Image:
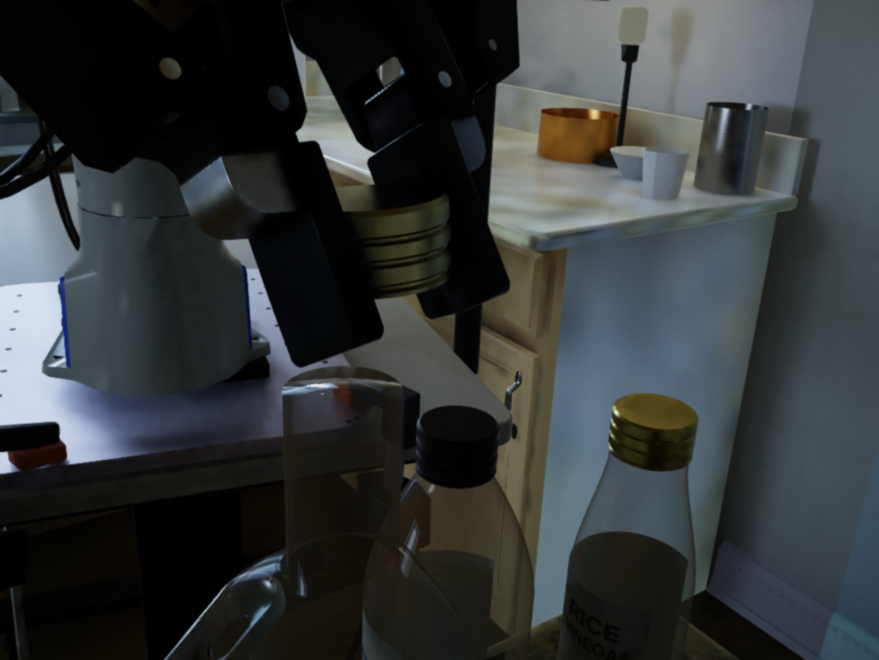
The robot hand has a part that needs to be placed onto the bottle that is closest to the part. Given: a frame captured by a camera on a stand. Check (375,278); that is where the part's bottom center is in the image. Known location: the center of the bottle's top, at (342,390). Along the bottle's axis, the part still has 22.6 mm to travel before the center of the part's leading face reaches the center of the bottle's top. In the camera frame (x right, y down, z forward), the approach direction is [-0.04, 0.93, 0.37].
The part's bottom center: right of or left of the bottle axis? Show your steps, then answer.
Bottom at (375,278), bottle at (342,390)
Gap along the axis ≈ 22.6 mm
Pushed straight on, it lands at (374,379)
Its miss has a component of 31.2 px right
Scale that way ≈ 4.81 px/mm
Offset = 31.2 / 4.81 = 6.5 mm
Answer: Right
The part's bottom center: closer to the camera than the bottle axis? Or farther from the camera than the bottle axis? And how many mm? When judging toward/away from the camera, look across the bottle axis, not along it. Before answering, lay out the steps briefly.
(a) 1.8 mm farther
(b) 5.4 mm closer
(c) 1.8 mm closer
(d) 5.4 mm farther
Bottom at (375,278), bottle at (342,390)
Gap along the axis ≈ 22.6 mm
Pushed straight on, it lands at (374,379)
Its miss has a component of 11.1 px farther from the camera
Scale that way ≈ 2.06 px/mm
Offset = 11.1 / 2.06 = 5.4 mm
Answer: d
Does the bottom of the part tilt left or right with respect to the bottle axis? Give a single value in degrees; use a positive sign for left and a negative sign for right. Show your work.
Bottom at (375,278)
10 mm back along its center line: (372,229)
If it were straight, that would be at (376,230)
The difference has a component of 4.4 px left
At about 5.06 px/mm, that's 4.4 / 5.06 = 0.9 mm
Its rear end leans asin(0.9 / 10) = 5° that way, so its bottom points right
Answer: -5
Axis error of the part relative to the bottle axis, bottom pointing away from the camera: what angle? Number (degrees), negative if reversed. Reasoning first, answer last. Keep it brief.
If it were straight, the part would be seen about 72° from end-on
It's seen about 75° from end-on
Its rear end leans 75 - 72 = 3° farther from the camera, so its bottom points closer to the camera
Answer: -3
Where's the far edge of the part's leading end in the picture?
(375,259)
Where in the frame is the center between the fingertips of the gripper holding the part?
(407,327)
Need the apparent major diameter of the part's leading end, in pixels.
154
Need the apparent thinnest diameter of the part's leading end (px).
41
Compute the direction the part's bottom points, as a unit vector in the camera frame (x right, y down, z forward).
[0.05, 0.94, 0.33]
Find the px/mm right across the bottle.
4.9
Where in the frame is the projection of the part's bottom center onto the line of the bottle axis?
(343,286)
